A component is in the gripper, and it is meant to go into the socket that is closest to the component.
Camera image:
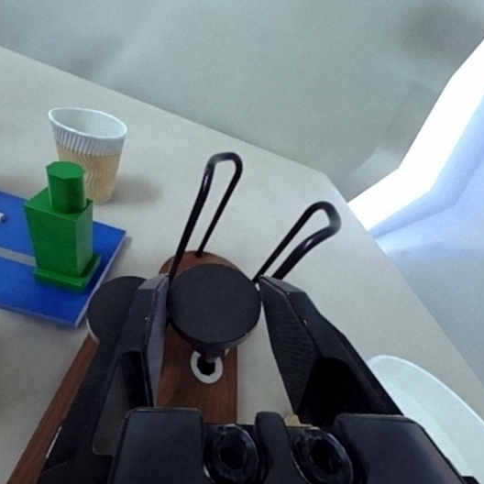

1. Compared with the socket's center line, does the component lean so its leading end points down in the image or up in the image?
Down
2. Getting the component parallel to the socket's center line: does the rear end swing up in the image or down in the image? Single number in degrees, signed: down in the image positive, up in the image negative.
+2
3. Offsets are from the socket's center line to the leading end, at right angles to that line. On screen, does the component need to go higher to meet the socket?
No
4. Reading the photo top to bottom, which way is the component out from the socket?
Toward the top
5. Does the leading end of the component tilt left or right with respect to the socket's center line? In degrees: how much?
Right, 19 deg
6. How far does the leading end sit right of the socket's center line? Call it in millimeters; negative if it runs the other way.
0
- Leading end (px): x=210, y=356
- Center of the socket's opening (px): x=206, y=364
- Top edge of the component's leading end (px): x=209, y=349
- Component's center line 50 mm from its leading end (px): x=212, y=307
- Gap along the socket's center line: 7 mm
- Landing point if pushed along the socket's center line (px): x=206, y=360
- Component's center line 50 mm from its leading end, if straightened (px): x=249, y=314
